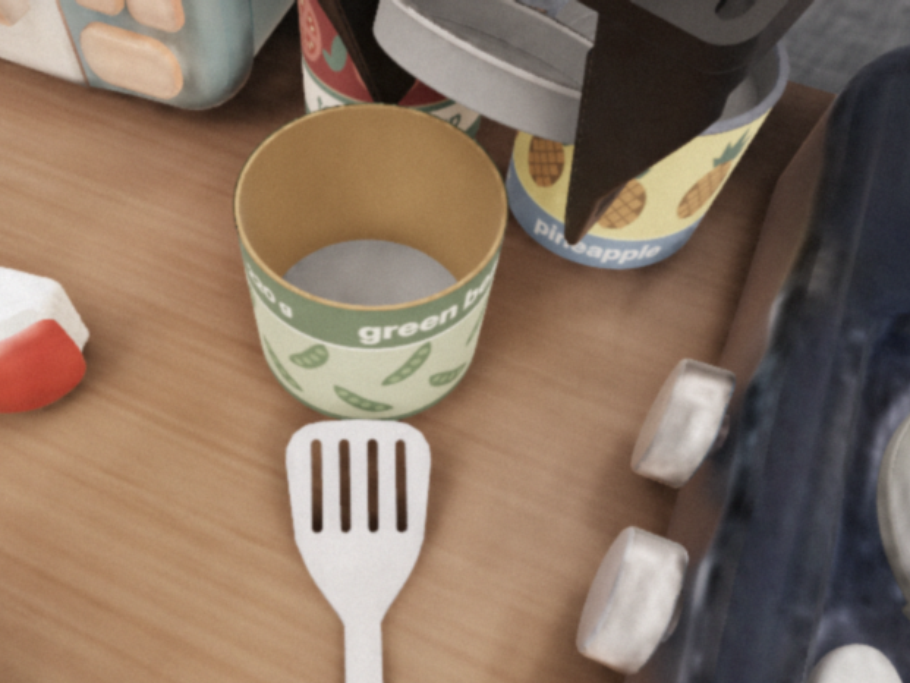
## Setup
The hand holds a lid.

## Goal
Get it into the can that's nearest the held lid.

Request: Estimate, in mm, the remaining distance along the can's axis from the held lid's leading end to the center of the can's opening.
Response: 14.9 mm
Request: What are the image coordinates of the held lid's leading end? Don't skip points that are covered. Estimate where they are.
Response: [495, 79]
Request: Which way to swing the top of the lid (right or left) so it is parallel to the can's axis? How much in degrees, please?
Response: left, 16 degrees
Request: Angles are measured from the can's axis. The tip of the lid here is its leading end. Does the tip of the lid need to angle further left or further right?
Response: Further right
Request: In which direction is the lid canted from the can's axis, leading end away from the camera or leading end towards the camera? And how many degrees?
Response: towards, 22 degrees
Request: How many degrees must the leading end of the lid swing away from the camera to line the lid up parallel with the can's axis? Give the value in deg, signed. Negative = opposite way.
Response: 22
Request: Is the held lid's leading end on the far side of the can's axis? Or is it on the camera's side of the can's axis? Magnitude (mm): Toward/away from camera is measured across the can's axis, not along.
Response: far side, 24.7 mm
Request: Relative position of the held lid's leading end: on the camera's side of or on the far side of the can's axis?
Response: far side
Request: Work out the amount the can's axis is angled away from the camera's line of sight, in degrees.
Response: 44 degrees
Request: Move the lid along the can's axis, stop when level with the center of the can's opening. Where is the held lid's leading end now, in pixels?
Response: [484, 133]
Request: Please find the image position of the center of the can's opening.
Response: [371, 198]
